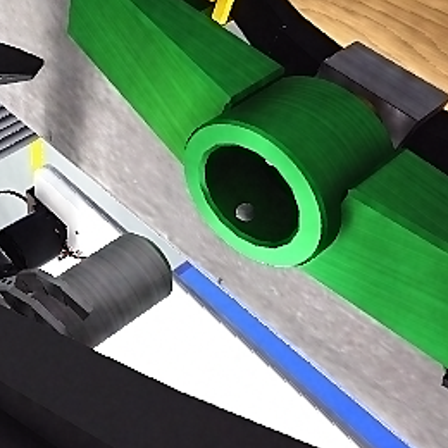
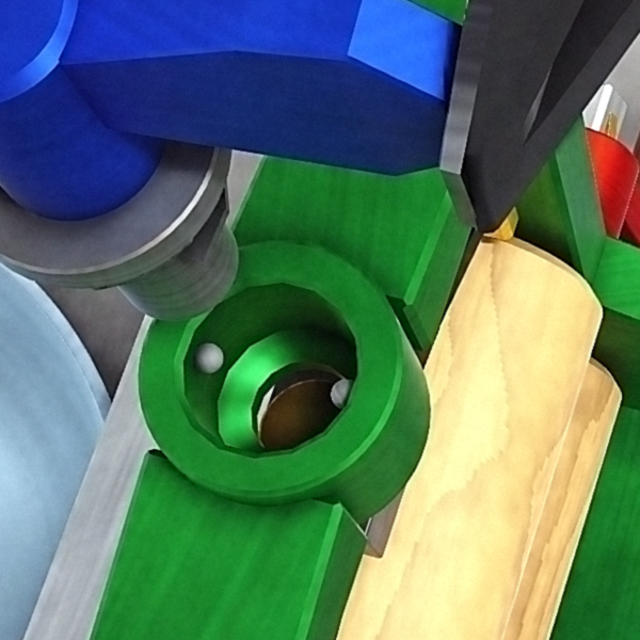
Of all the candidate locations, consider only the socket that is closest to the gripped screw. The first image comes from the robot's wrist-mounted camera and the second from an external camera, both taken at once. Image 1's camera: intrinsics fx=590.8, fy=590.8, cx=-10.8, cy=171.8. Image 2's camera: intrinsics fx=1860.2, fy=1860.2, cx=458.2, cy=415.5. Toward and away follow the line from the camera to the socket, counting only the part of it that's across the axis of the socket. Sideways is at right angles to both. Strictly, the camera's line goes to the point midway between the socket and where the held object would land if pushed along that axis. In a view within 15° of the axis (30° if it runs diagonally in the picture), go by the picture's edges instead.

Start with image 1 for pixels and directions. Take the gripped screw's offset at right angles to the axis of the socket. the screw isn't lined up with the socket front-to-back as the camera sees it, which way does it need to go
back, away from the camera
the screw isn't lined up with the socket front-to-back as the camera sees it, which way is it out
forward, toward the camera
